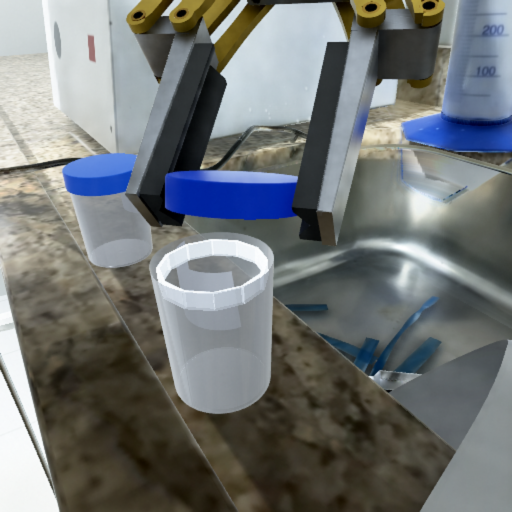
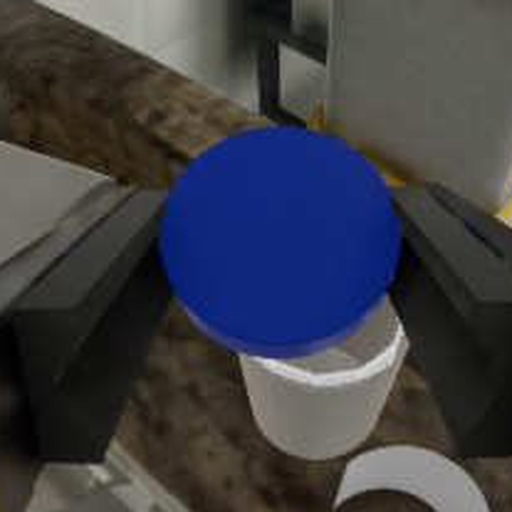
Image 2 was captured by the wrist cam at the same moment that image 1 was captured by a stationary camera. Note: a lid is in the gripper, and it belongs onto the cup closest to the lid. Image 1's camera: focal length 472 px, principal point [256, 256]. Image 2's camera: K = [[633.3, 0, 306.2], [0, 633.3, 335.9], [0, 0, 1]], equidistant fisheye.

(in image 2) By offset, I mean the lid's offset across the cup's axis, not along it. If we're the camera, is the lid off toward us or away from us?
toward us
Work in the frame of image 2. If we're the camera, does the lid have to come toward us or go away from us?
away from us
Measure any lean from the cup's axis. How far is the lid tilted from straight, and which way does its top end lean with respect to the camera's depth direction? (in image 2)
15 degrees, top end toward the camera
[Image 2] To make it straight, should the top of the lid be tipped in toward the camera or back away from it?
It should be tipped 15 degrees back away from the camera.
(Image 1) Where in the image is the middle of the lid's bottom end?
[235, 207]
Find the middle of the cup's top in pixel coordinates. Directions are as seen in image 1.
[212, 263]
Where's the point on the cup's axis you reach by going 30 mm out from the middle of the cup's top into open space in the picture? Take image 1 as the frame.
[204, 183]
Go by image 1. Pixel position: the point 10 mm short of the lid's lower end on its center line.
[236, 176]
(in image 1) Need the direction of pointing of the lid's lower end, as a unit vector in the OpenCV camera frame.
[-0.04, 0.97, 0.24]
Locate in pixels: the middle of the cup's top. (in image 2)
[324, 303]
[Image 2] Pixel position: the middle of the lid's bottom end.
[280, 247]
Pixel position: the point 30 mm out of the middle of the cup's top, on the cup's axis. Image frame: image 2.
[330, 217]
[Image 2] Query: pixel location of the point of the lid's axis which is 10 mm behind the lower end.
[280, 226]
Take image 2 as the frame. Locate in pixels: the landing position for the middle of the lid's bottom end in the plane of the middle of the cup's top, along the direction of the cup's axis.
[281, 307]
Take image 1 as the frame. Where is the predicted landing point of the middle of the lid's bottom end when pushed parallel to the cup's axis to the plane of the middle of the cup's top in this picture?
[239, 265]
